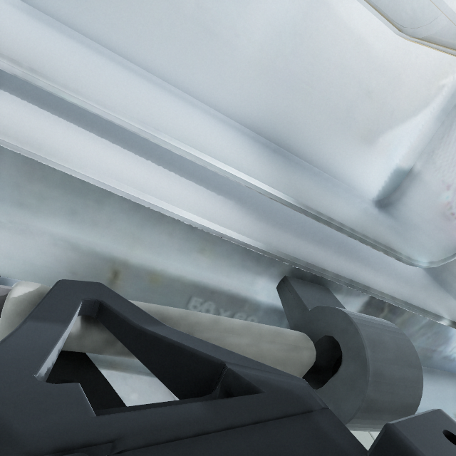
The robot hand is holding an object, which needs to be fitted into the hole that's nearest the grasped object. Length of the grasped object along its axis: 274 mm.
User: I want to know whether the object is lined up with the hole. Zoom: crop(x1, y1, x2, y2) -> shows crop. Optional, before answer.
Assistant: crop(220, 250, 400, 430)
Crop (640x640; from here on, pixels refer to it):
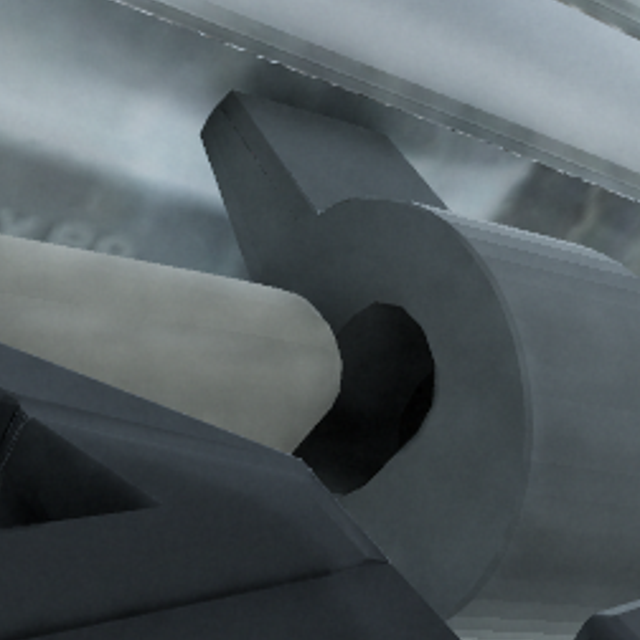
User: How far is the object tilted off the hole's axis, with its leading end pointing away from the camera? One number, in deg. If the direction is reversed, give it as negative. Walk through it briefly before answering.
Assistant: If it were straight, the object would be seen about 48° from end-on
It's seen about 49° from end-on
Its tail end leans 49 - 48 = 1° away from the camera, so its leading end points towards the camera
Answer: -1
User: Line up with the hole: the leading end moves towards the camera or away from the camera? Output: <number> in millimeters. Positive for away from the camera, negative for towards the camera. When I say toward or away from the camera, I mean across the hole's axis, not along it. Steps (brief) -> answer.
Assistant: Leading end at (303, 392), hole at (356, 400)
Gap along the axis ≈ 2.0 mm
Pushed straight in, it lands at (315, 393)
Its miss has a component of 41.6 px away from the camera
Scale that way ≈ 5.72 px/mm
Offset = 41.6 / 5.72 = 7.3 mm
Answer: -7.3
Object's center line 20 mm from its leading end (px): (174, 371)
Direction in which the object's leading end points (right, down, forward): [0.87, 0.29, 0.41]
